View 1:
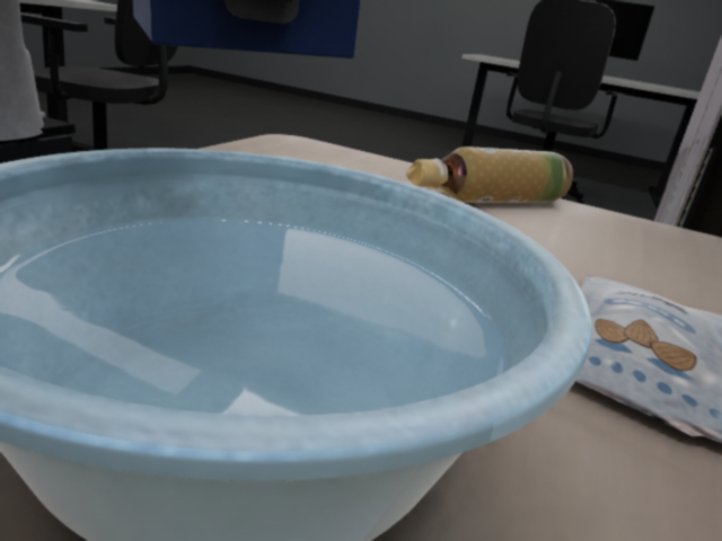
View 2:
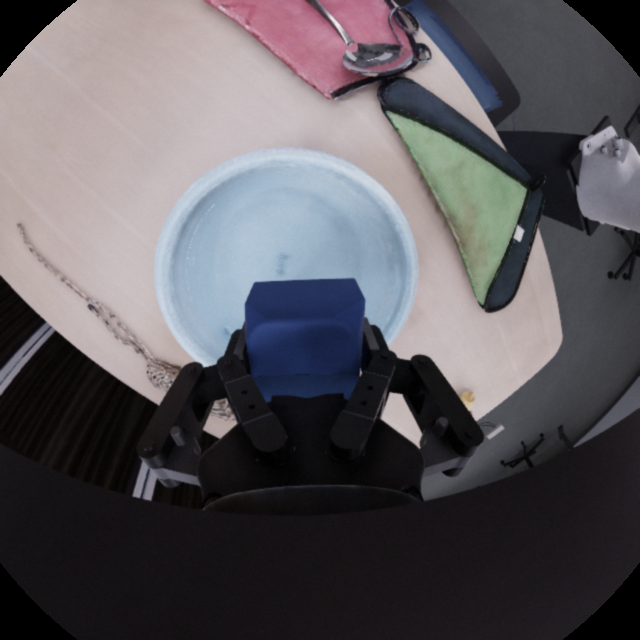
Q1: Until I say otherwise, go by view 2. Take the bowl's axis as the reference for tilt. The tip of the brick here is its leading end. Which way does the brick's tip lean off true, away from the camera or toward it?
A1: Away
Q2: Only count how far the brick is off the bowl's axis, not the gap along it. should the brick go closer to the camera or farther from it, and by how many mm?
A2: farther from the camera, 10.7 mm
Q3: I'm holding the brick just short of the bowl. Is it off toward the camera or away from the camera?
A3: It's off toward the camera.
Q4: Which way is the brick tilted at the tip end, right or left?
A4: Right
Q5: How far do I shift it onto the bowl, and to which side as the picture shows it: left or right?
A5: 13.7 mm to the left
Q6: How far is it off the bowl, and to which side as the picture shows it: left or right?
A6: 13.7 mm to the right
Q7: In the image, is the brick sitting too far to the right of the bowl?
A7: Yes
